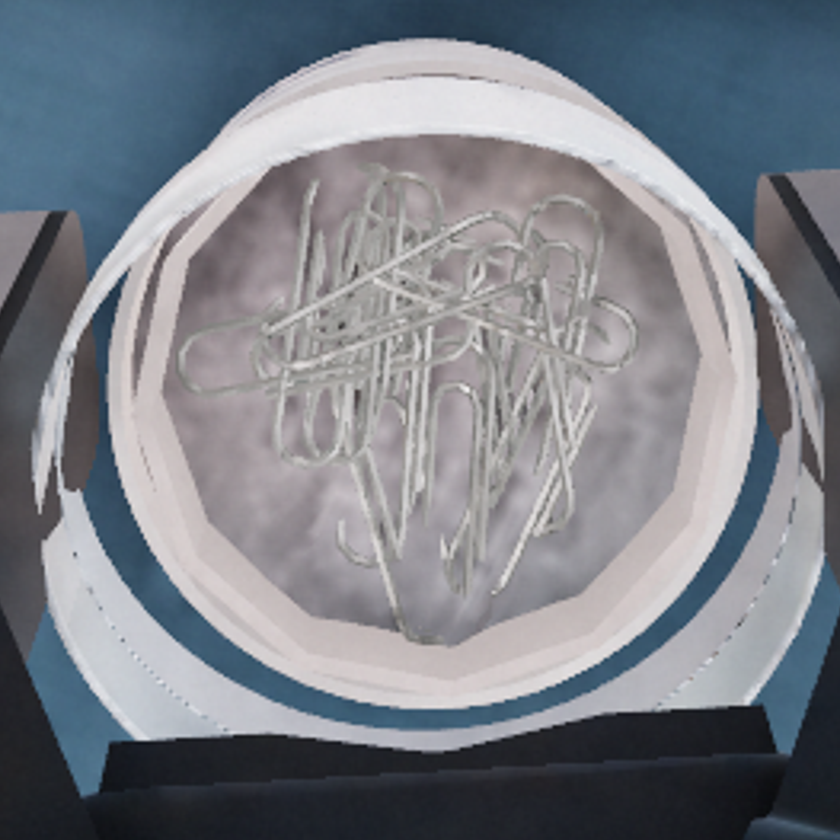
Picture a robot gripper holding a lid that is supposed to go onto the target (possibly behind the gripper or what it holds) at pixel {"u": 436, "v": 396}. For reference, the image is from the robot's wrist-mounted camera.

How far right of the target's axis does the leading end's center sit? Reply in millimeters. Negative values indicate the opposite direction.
-1
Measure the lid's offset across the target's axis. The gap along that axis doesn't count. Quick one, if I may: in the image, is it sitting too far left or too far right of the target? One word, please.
left
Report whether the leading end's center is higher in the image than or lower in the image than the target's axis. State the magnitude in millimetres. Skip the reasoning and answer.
0 mm
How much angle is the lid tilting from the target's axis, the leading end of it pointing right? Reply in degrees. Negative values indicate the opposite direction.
0
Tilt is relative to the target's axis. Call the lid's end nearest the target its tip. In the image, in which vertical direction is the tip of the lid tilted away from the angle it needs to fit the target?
Up
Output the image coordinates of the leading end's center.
[429, 419]
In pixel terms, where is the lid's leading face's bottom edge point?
[427, 730]
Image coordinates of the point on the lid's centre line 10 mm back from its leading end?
[432, 483]
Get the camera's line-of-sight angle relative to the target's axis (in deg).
14 degrees
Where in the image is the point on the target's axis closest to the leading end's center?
[439, 419]
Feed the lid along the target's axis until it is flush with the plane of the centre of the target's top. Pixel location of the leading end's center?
[426, 396]
